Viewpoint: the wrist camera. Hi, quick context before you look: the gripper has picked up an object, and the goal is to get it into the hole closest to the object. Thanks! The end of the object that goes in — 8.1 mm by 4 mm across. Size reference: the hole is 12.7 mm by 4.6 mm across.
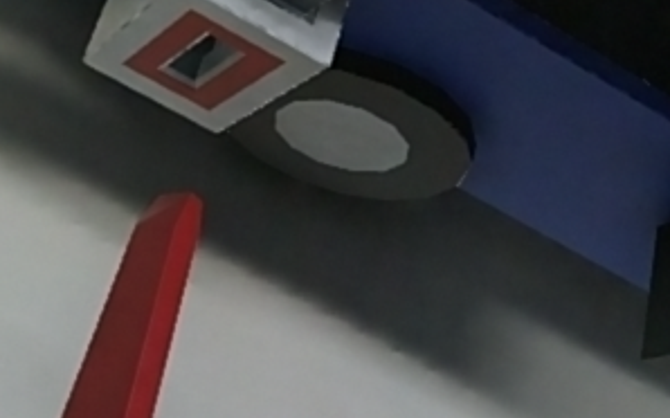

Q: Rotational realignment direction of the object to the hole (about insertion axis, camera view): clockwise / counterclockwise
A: counterclockwise
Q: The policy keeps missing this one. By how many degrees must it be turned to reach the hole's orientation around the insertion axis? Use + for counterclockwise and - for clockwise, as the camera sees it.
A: 18.2°
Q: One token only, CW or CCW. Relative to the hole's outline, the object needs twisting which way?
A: CCW
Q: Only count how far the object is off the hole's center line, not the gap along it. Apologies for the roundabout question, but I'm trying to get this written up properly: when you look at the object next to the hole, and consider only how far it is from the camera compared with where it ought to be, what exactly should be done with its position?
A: Move it farther from the camera
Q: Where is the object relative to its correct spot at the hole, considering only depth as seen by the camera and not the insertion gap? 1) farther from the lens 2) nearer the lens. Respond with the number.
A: 2
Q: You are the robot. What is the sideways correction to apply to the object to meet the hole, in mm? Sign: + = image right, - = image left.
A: -3.3 mm
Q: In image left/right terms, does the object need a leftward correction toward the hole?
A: Yes
